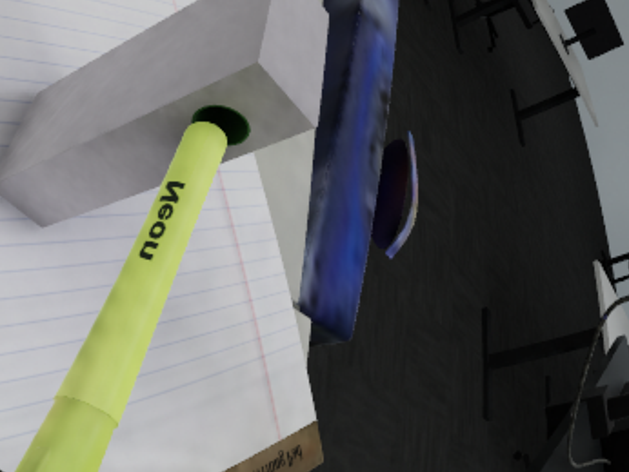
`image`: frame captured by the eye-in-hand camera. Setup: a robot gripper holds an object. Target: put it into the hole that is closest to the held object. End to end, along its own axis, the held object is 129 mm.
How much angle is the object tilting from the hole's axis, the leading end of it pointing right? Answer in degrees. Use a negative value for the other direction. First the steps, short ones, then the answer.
Leading end at (208, 133)
50 mm back along its center line: (133, 300)
If it were straight, that would be at (158, 309)
The difference has a component of 26.2 px left
At about 4.87 px/mm, that's 26.2 / 4.87 = 5.4 mm
Its tail end leans asin(5.4 / 50) = 6° that way, so its leading end points right
Final answer: +6
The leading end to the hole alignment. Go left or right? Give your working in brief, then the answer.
Leading end at (208, 133), hole at (220, 126)
Gap along the axis ≈ 2.1 mm
Pushed straight in, it lands at (210, 127)
Its miss has a component of 10.0 px left
Scale that way ≈ 3.99 px/mm
Offset = 10.0 / 3.99 = 2.5 mm
Final answer: right
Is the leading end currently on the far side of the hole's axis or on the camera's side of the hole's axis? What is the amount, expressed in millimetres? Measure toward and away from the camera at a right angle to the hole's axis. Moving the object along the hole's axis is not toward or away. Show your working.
Leading end at (208, 133), hole at (220, 126)
Gap along the axis ≈ 2.1 mm
Pushed straight in, it lands at (210, 127)
Its miss has a component of 4.0 px away from the camera
Scale that way ≈ 2.68 px/mm
Offset = 4.0 / 2.68 = 1.5 mm
Final answer: far side, 1.5 mm
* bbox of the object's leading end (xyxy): [188, 118, 228, 148]
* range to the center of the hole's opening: 16.8 cm
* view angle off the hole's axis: 48°
